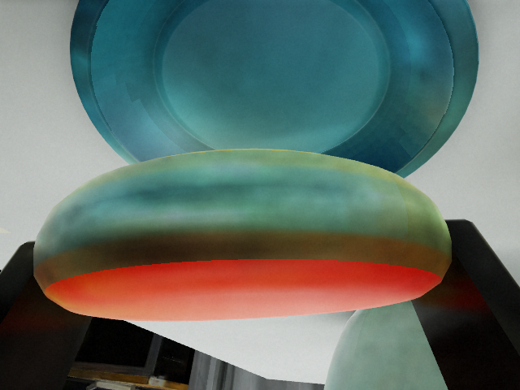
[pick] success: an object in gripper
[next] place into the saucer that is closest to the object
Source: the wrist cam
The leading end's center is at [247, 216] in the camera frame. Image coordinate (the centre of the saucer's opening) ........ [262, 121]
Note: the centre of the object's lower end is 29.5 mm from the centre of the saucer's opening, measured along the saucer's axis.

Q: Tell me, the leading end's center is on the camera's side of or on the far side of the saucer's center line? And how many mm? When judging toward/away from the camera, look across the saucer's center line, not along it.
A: 0.1 mm to the far side

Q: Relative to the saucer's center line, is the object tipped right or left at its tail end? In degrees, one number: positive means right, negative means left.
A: +9

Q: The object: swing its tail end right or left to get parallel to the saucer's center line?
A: Left

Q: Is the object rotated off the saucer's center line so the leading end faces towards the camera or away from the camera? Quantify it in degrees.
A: 9° towards

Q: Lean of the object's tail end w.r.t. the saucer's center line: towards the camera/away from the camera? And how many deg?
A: 9° away
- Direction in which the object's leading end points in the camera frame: [-0.03, -0.92, 0.40]
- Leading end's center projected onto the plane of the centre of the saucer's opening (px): [261, 122]
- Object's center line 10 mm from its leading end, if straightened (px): [240, 259]
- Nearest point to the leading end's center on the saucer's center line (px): [247, 216]
